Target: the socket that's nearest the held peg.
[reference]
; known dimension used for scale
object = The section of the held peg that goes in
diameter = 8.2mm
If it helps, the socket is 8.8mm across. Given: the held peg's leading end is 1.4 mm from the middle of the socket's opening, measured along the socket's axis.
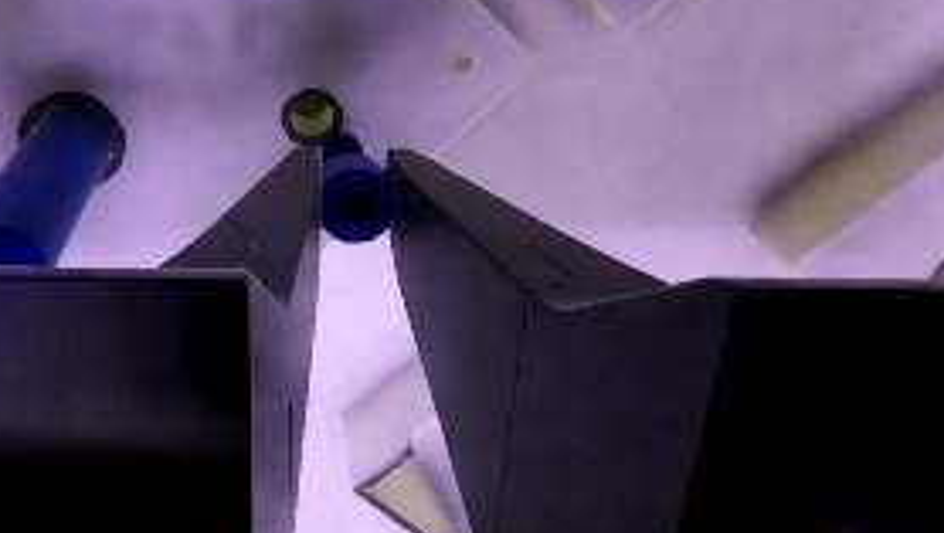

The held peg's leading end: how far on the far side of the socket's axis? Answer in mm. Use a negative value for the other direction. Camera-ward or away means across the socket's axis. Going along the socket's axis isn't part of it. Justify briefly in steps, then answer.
Leading end at [341, 150], socket at [312, 118]
Gap along the axis ≈ 1.4 mm
Pushed straight in, it lands at [340, 147]
Its miss has a component of 34.3 px away from the camera
Scale that way ≈ 4.44 px/mm
Offset = 34.3 / 4.44 = 7.7 mm
=> 7.7
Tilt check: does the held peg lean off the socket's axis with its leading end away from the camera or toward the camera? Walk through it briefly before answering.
Leading end at [341, 150]
20 mm back along its center line: [351, 187]
If it were straight, that would be at [355, 203]
The difference has a component of 16.0 px toward the camera
At about 5.05 px/mm, that's 16.0 / 5.05 = 3.2 mm
Its back end leans asin(3.2 / 20) = 9° that way, so its leading end points away from the camera
=> away
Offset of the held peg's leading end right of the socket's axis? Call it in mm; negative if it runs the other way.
4.4
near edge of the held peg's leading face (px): [337, 131]
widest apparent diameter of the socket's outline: 43 px
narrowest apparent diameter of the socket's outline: 39 px
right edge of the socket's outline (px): [333, 113]
